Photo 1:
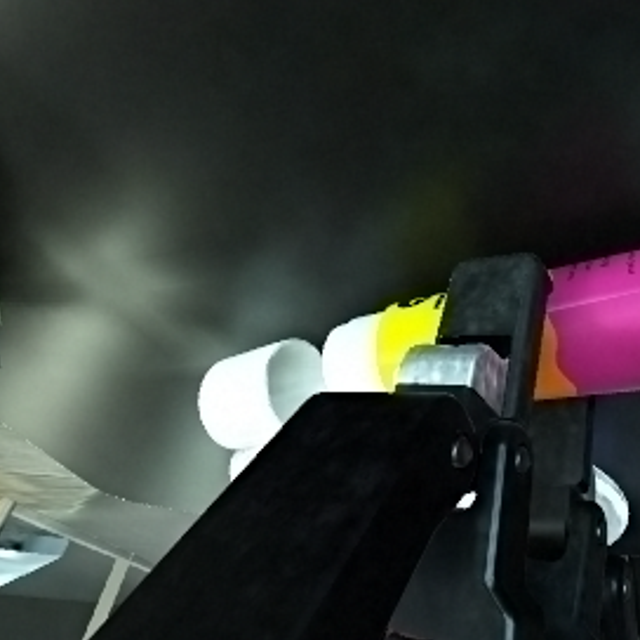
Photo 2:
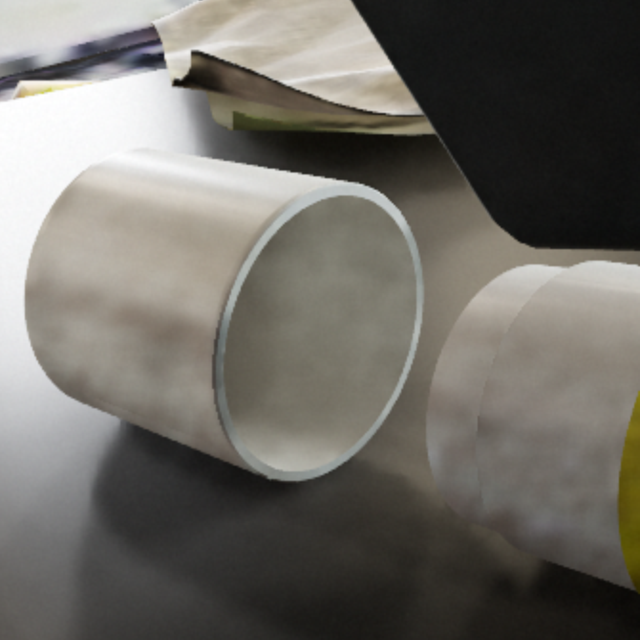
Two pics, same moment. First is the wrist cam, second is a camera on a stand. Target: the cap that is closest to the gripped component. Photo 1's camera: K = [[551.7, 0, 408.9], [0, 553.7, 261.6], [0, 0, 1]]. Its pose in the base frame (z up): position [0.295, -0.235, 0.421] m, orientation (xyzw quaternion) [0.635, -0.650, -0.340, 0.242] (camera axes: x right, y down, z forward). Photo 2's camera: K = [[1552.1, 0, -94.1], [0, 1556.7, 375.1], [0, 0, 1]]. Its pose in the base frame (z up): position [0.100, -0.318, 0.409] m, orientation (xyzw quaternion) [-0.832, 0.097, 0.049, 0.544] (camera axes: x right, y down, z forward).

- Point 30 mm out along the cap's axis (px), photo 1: [379, 367]
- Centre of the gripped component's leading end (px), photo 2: [511, 396]
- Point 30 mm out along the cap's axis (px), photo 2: [602, 415]
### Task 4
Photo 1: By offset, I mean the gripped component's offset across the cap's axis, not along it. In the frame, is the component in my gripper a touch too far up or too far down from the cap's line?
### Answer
up
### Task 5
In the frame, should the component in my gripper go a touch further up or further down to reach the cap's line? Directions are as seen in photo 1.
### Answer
down
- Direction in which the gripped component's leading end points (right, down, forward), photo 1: [-0.83, 0.22, 0.51]
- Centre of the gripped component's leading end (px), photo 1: [348, 365]
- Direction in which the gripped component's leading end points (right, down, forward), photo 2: [-0.53, -0.19, 0.83]
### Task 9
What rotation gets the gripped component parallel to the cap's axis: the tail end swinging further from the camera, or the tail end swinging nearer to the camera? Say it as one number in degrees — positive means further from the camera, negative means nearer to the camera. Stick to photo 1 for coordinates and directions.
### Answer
1
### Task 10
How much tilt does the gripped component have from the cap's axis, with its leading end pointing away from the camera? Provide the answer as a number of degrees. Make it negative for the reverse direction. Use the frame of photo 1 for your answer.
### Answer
1
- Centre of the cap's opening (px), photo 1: [301, 386]
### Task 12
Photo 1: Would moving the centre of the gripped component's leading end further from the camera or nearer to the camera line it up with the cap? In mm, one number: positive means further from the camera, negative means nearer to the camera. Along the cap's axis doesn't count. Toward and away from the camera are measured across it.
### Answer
0.4
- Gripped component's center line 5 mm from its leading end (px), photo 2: [560, 407]
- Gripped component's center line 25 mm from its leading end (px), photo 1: [421, 354]
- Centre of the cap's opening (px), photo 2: [324, 336]
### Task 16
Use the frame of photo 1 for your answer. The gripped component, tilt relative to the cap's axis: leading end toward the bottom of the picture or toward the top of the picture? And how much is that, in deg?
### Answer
4° up
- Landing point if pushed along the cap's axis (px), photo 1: [298, 378]
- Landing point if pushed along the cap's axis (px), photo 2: [338, 346]
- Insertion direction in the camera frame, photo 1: [-0.83, 0.29, 0.48]
